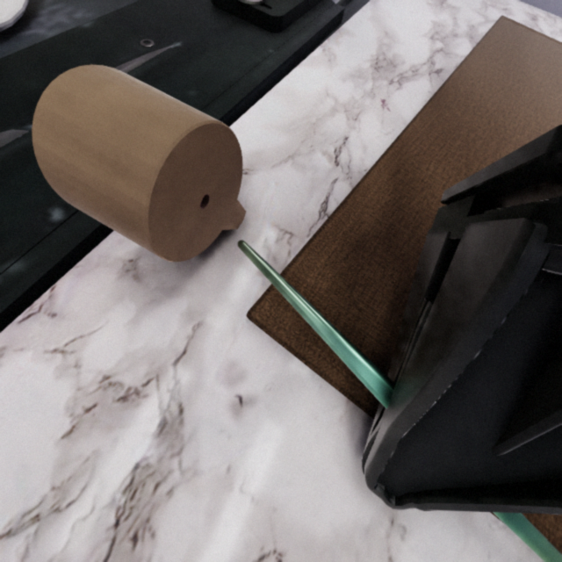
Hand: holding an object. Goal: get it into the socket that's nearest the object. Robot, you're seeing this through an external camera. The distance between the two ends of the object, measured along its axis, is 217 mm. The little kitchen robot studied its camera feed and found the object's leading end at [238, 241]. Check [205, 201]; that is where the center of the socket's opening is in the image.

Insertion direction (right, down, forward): [-0.87, -0.49, 0.09]
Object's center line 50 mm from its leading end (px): [346, 348]
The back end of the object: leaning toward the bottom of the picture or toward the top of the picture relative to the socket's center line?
Down
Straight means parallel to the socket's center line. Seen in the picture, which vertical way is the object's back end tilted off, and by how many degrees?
Down, 15°
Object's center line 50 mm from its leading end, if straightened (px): [368, 314]
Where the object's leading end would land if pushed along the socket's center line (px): [202, 221]
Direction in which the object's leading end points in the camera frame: [-0.70, -0.70, 0.13]
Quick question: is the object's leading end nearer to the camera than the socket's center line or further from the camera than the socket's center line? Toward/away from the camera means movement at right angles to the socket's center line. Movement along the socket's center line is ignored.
Further
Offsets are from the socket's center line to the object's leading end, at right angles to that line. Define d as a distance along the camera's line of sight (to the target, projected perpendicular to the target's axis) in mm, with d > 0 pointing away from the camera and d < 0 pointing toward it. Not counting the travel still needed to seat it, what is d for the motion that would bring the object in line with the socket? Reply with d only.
-4
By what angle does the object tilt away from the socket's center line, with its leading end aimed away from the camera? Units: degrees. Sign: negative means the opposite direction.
5
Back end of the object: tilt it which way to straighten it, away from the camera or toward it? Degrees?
Away from the camera, 5°
